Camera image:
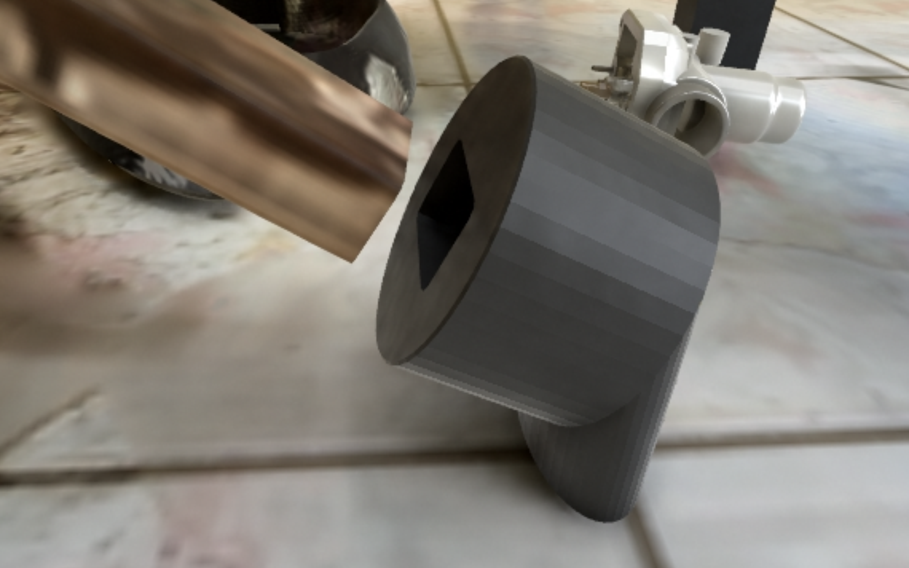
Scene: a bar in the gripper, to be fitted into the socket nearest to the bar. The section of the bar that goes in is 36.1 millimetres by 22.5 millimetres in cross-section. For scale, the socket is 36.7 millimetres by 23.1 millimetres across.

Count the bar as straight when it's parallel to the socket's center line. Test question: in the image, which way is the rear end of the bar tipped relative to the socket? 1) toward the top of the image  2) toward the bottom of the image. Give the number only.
1
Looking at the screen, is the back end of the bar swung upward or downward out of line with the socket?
upward
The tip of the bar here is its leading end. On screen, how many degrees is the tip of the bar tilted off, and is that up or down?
6°, down
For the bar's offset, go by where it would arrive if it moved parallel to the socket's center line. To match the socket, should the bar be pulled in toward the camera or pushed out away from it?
Pulled in
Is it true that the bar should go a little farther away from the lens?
No
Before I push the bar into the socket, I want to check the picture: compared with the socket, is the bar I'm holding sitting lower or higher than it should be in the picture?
lower
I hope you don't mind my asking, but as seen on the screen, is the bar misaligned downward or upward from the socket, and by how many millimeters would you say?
Downward, 0.7 mm
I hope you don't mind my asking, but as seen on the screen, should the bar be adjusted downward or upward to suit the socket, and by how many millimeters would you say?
Upward, 0.7 mm
